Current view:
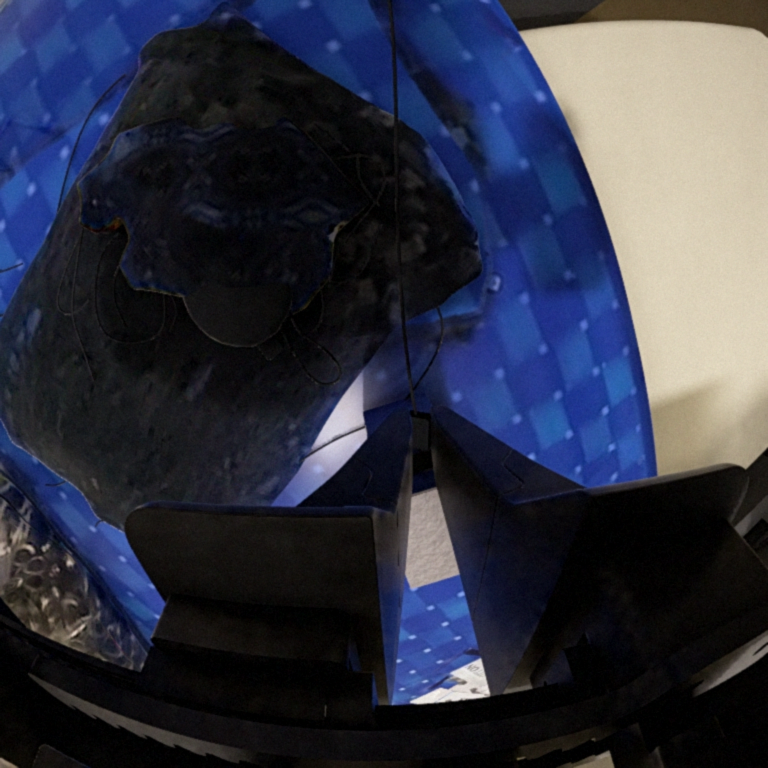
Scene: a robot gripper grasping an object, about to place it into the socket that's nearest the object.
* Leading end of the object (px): (418, 447)
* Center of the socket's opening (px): (421, 461)
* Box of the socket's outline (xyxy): [399, 447, 445, 474]
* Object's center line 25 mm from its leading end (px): (418, 366)
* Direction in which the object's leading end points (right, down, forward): [0.04, 0.90, 0.43]
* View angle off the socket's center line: 55.8°
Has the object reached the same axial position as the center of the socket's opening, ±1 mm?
No
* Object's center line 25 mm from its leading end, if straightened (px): (397, 368)
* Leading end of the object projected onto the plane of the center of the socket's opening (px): (422, 460)
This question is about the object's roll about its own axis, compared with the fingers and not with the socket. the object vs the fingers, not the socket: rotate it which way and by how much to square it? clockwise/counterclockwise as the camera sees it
counterclockwise, 25.6°
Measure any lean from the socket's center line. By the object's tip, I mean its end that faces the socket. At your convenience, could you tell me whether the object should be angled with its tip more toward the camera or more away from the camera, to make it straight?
Toward
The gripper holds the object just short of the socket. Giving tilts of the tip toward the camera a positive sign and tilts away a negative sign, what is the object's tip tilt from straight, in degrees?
-3.9°
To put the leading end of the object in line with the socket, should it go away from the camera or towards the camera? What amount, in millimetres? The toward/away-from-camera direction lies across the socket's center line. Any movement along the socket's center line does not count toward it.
0.2 mm towards
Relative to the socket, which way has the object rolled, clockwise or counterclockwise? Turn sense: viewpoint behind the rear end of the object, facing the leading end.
Clockwise
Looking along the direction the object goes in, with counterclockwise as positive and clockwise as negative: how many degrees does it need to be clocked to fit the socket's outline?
32.9°
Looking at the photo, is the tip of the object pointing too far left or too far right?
It's pointing too far left.
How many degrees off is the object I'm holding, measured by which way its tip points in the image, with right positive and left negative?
-12.6°
